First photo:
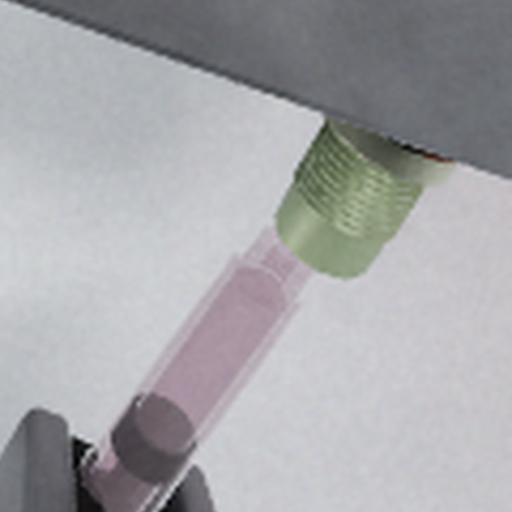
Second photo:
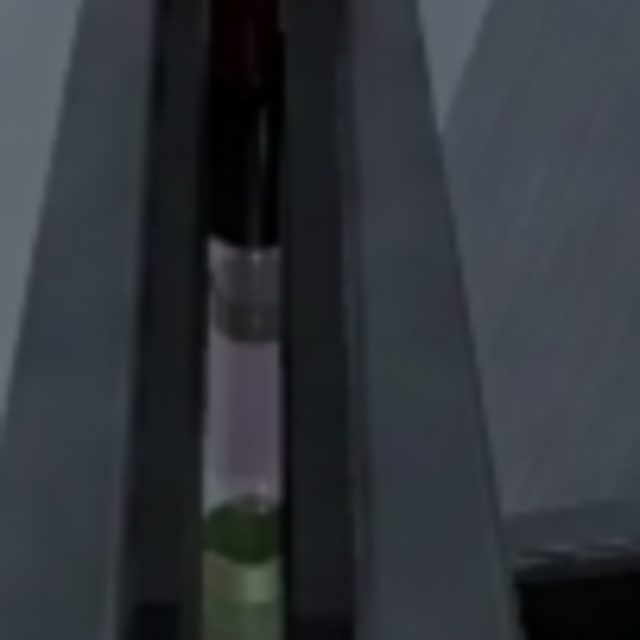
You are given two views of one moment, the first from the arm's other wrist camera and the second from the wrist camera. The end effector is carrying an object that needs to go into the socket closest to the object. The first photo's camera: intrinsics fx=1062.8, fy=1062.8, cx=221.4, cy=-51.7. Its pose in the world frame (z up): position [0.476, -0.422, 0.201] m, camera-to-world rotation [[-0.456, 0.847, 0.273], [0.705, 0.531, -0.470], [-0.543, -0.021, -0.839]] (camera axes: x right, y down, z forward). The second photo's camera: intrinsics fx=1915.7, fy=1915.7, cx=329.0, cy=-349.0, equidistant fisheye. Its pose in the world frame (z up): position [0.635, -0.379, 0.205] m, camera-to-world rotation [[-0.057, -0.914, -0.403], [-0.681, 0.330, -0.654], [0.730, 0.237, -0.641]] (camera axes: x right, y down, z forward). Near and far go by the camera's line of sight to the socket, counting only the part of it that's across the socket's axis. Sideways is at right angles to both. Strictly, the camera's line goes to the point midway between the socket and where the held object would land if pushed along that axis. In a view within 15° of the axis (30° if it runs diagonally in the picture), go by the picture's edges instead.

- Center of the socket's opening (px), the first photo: [319, 243]
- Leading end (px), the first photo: [288, 250]
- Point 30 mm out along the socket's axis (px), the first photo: [154, 511]
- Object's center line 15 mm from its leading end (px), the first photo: [192, 384]
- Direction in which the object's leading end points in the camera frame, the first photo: [0.52, -0.82, -0.24]
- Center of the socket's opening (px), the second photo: [247, 529]
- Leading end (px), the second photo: [254, 486]
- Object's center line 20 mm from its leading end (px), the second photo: [254, 311]
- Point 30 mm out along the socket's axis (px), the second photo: [208, 254]
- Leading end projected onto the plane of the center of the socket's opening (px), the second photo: [258, 509]
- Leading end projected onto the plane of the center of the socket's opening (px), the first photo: [304, 223]

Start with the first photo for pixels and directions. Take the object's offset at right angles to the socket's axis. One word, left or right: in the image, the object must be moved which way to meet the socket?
right

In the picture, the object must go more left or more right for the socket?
More right

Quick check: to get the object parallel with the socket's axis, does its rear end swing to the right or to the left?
Right

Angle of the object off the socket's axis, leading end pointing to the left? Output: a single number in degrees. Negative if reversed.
-4

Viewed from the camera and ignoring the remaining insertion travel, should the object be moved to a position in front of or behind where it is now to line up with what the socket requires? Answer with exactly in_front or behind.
in_front

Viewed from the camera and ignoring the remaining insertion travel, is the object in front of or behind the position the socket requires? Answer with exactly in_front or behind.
behind

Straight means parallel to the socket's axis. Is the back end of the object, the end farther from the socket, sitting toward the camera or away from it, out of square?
Toward the camera

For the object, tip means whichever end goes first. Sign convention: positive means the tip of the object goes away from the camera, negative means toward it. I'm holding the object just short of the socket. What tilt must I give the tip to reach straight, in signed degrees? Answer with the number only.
-4

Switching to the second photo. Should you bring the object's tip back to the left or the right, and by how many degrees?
The right, 5°
